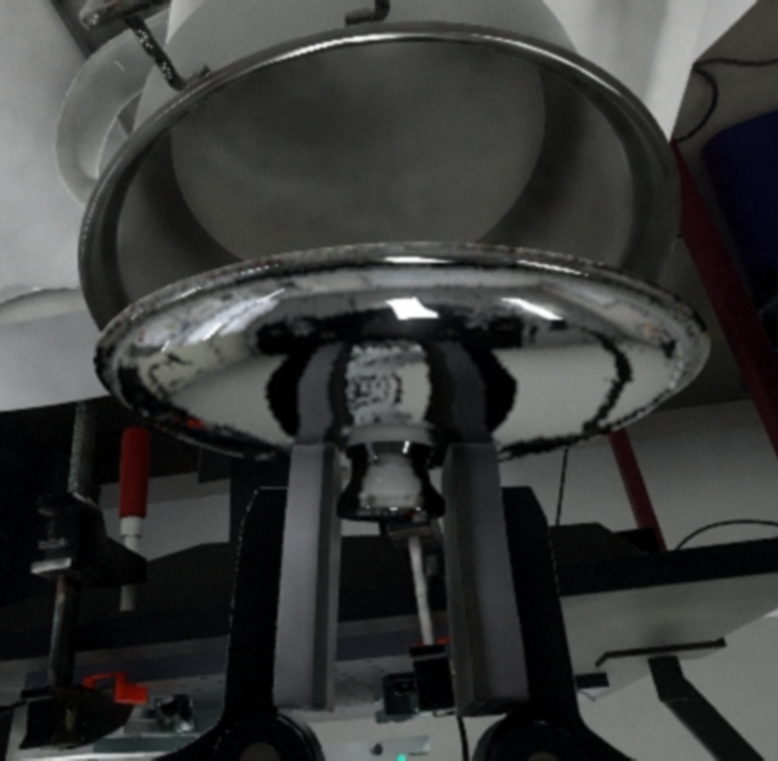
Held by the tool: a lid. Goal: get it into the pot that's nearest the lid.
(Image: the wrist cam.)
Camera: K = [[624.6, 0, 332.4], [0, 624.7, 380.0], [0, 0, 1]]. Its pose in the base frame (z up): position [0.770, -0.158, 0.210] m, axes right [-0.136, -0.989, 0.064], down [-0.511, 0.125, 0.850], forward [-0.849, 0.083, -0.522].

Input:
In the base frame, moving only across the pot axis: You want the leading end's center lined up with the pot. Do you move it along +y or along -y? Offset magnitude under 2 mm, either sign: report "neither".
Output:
neither

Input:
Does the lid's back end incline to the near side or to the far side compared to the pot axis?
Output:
far side

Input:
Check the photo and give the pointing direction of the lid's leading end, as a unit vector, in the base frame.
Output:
[0.22, -0.10, -0.97]

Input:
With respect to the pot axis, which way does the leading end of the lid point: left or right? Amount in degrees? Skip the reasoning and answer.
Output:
right, 6°

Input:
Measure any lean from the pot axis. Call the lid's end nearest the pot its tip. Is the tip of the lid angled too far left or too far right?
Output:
Too far right

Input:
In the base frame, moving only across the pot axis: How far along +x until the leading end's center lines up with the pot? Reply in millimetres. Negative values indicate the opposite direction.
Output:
-0.1

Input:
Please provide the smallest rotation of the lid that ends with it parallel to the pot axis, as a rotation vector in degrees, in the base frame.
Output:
[6, 12, 0]

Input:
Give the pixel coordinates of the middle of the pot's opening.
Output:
(377, 308)

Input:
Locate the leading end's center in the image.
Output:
(392, 374)

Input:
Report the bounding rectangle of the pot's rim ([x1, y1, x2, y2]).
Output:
[93, 48, 664, 431]

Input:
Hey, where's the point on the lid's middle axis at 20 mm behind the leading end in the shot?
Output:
(395, 495)

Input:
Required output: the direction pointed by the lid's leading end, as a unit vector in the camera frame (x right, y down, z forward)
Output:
[0.01, -0.95, 0.32]

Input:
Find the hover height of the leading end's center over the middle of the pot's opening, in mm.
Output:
14.3 mm

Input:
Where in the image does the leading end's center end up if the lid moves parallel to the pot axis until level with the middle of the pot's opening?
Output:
(383, 307)

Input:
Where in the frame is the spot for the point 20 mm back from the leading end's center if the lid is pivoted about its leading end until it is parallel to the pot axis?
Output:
(407, 487)

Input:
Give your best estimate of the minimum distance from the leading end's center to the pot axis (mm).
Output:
1.0 mm
